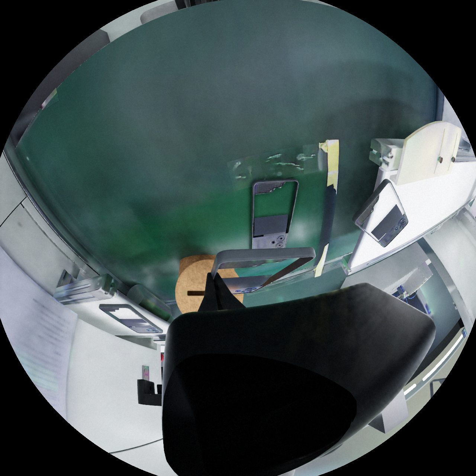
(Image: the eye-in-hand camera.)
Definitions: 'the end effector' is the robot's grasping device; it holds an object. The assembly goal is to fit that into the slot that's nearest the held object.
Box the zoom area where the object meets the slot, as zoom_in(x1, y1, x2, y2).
zoom_in(170, 200, 310, 340)
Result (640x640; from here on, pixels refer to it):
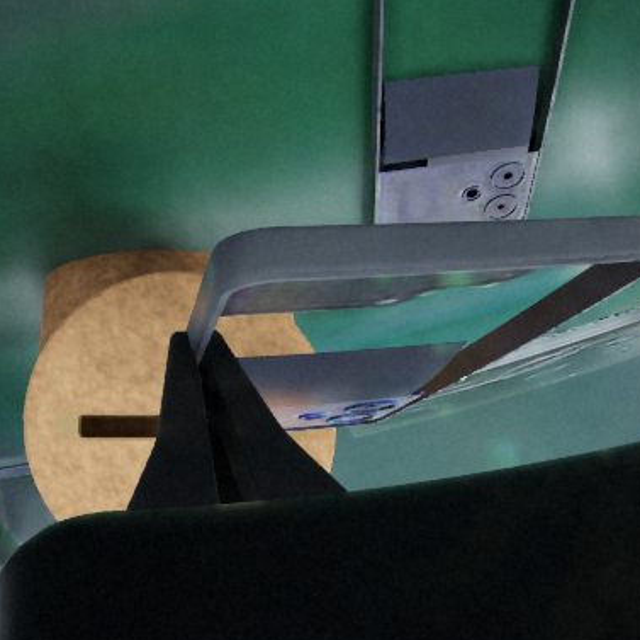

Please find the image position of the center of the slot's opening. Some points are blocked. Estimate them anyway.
[181, 426]

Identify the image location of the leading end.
[271, 422]

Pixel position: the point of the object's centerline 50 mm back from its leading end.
[303, 393]

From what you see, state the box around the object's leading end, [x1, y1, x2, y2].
[169, 404, 369, 439]

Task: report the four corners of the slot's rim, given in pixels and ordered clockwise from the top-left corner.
[77, 414], [283, 412], [284, 434], [78, 437]

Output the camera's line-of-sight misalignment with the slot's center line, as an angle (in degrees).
4 degrees

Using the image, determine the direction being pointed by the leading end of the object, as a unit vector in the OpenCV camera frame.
[-0.22, 0.46, 0.86]

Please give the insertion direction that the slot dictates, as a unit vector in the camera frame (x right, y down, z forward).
[-0.23, 0.32, 0.92]

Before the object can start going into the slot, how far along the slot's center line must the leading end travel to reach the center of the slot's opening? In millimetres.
Hard to tell when looking along the axis: about 9 to 40 mm. A look from the side would help.

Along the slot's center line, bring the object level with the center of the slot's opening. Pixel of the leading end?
[255, 424]

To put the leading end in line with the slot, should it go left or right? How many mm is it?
left, 28.0 mm

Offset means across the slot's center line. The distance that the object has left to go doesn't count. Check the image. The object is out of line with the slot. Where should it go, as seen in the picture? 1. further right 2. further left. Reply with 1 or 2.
2

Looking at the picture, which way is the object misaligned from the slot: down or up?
Up

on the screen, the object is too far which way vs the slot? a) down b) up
b

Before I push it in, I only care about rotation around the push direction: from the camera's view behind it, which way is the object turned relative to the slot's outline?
Counterclockwise

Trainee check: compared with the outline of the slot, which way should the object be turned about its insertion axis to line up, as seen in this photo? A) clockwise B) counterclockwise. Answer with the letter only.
A

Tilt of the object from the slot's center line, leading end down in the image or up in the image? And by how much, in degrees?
down, 9 degrees

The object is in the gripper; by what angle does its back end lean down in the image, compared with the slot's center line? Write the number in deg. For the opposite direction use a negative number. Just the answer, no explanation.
-9
